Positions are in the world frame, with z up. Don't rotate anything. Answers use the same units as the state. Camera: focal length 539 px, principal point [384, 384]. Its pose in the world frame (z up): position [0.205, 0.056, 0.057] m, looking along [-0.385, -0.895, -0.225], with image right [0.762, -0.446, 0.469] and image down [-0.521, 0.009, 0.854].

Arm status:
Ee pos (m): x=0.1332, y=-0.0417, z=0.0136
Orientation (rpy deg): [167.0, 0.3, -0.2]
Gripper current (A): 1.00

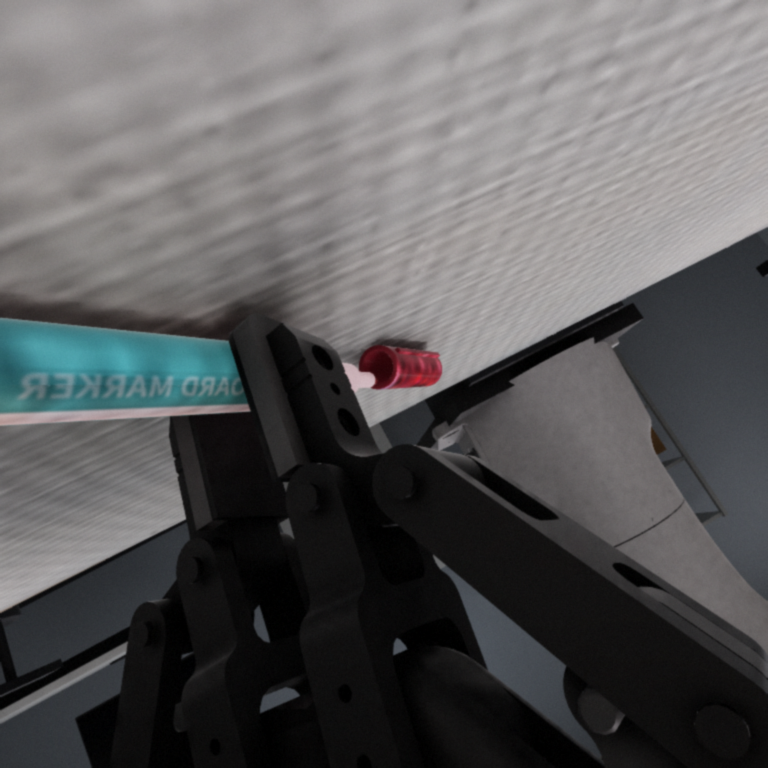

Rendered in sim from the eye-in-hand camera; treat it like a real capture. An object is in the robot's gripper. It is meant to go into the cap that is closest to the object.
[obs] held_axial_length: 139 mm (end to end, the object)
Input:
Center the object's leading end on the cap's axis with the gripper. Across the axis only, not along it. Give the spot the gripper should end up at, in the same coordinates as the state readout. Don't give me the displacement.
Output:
x=0.1354, y=-0.0417, z=0.0097
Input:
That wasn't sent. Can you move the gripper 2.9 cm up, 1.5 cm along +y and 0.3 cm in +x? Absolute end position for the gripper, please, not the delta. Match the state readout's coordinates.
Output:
x=0.1362, y=-0.0267, z=0.0426
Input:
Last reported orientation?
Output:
[167.0, 0.3, -0.2]
